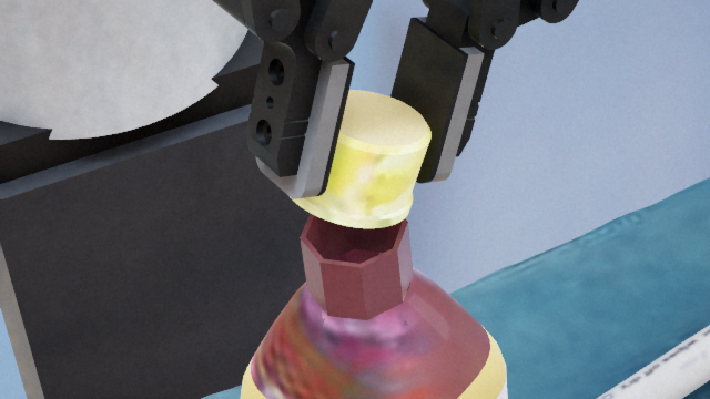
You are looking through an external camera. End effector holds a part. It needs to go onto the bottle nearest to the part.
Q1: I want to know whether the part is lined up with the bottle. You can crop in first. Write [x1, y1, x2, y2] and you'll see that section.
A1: [220, 90, 470, 340]
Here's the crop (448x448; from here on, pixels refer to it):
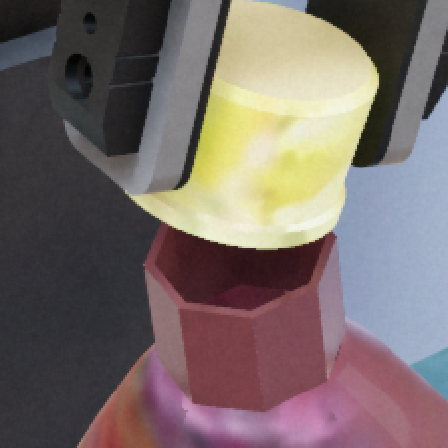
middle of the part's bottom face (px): [225, 186]
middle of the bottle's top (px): [239, 249]
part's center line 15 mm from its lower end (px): [253, 95]
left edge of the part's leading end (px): [110, 164]
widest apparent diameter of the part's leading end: 234 px
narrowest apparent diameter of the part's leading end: 112 px
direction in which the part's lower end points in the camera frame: [-0.26, 0.84, 0.48]
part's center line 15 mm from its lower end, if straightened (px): [216, 107]
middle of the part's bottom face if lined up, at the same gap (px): [231, 185]
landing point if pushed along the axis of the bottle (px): [233, 251]
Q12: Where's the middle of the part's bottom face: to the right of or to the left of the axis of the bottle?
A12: left
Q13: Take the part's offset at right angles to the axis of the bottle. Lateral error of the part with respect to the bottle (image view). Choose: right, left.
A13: Left
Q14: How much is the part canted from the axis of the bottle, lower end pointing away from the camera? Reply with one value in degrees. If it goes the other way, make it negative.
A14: -12
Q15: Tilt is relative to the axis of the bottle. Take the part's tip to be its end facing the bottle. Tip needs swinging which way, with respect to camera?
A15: Away from the camera.
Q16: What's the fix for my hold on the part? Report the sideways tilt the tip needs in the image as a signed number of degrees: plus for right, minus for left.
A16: 20°
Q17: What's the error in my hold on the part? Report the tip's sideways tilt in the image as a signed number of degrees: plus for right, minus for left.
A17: -20°
